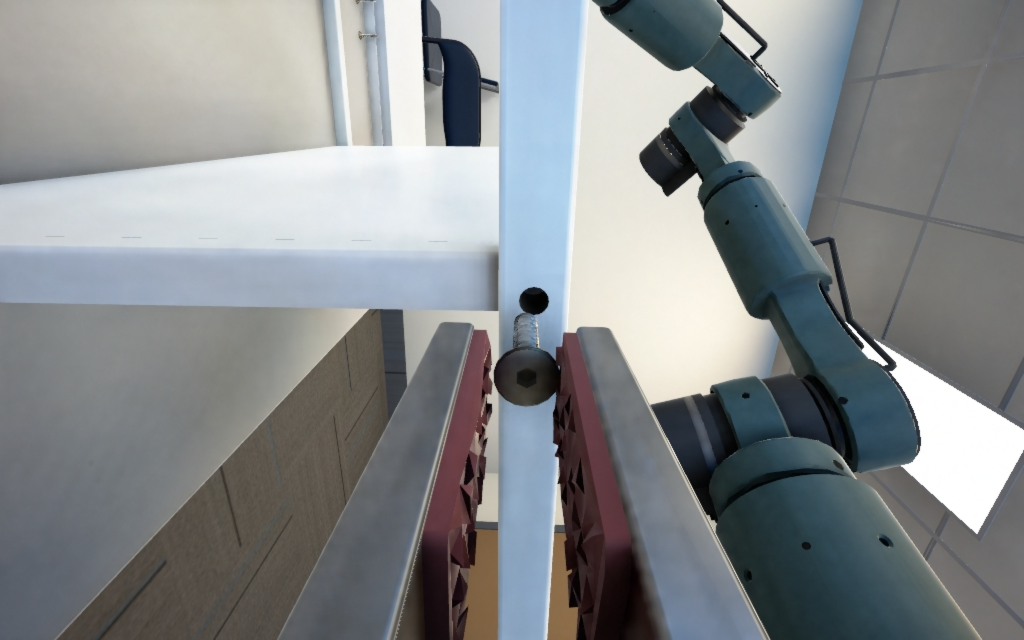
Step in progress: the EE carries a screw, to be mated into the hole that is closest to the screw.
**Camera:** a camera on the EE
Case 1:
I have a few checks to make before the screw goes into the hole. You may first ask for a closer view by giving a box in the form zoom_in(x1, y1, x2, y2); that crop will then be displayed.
zoom_in(460, 240, 620, 400)
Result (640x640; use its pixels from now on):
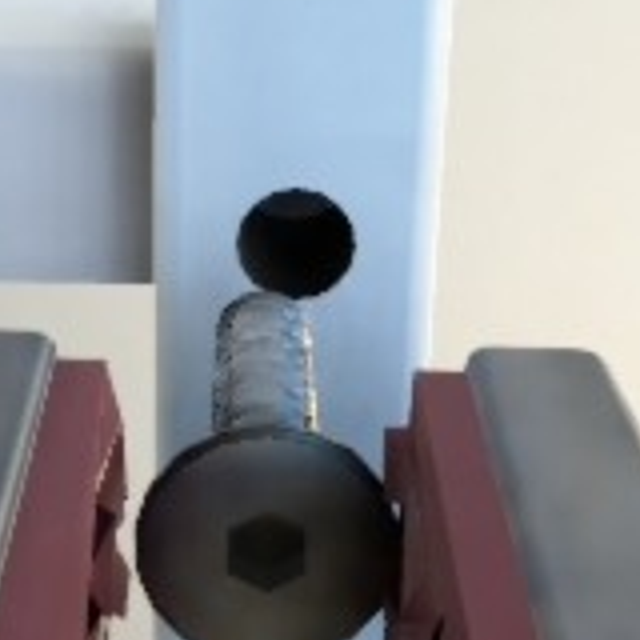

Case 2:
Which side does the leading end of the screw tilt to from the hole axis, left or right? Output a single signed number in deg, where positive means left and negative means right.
1

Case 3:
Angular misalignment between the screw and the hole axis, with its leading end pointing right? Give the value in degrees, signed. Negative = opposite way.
-1

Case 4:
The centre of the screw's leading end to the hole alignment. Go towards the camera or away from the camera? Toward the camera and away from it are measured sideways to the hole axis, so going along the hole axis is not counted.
Towards

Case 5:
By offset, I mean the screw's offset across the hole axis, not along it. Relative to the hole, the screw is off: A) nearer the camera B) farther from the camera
B

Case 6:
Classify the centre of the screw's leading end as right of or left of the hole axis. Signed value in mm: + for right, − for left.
-1.8

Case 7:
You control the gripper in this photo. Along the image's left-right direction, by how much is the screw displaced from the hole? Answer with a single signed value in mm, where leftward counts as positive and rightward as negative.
+1.8 mm

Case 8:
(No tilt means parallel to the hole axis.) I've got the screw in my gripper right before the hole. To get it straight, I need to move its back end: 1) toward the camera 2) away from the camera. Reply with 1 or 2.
2
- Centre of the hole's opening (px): (295,244)
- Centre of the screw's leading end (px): (262,330)
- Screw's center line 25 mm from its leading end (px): (266,543)
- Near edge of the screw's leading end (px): (261,286)
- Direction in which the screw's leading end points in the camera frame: [0.02, -0.33, 0.94]
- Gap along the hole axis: 4.8 mm
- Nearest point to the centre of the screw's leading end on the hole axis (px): (296,278)
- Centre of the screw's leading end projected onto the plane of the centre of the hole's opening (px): (262,294)
